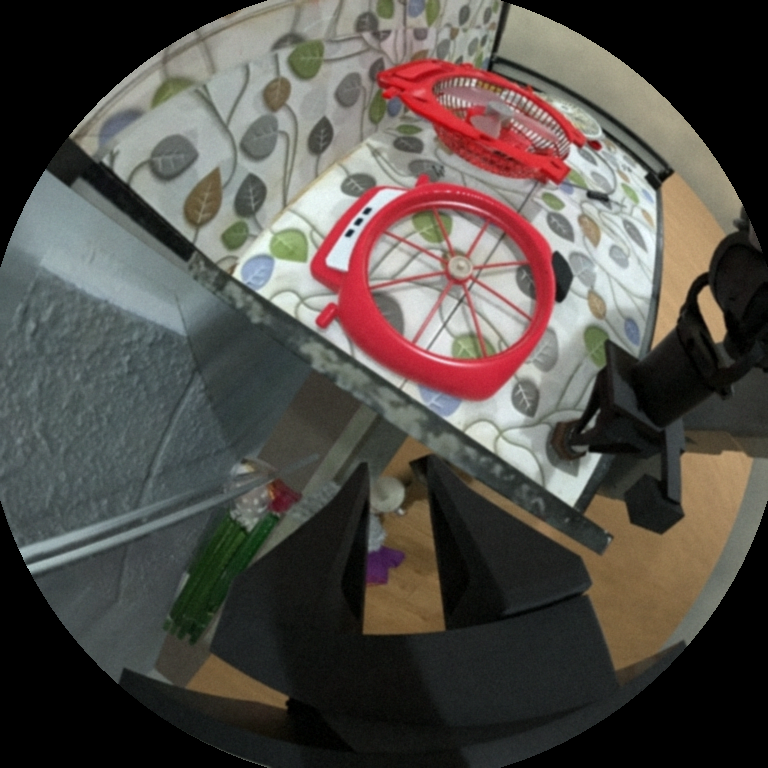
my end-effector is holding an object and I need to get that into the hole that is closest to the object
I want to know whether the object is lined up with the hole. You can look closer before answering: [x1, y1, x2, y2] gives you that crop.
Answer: [550, 390, 650, 490]
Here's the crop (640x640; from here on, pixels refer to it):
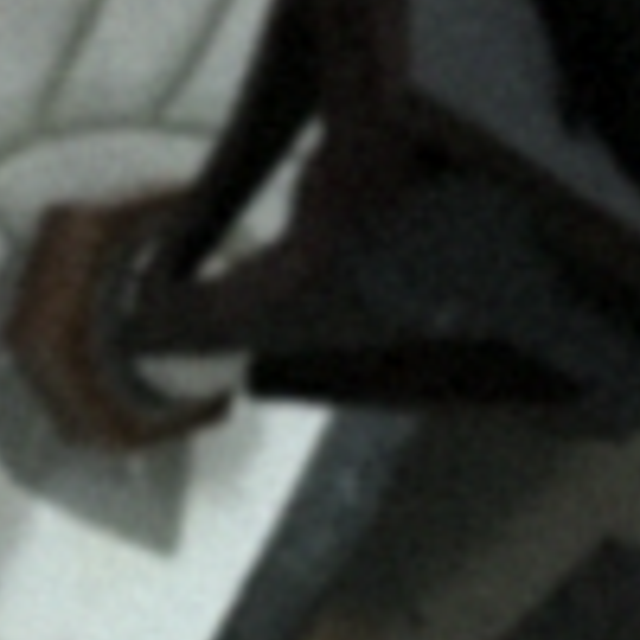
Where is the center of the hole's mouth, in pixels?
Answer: (170, 317)
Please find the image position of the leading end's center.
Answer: (196, 303)
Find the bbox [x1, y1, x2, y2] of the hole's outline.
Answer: [99, 224, 236, 410]
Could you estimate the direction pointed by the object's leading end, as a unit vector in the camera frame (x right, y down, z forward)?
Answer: [0.16, 0.04, 0.99]
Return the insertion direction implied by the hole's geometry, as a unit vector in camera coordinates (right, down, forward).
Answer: [0.03, 0.10, 0.99]
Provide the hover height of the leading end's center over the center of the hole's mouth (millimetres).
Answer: 4.3
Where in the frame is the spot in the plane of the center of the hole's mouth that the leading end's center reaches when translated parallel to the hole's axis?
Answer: (181, 301)
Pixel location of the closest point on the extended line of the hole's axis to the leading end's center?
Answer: (184, 319)
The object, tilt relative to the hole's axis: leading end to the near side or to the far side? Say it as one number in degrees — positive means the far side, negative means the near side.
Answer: 7
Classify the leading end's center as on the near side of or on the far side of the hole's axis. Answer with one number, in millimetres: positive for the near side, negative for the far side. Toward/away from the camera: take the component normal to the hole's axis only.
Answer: -2.1
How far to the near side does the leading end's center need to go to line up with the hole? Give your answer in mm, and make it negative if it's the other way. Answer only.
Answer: 2.1
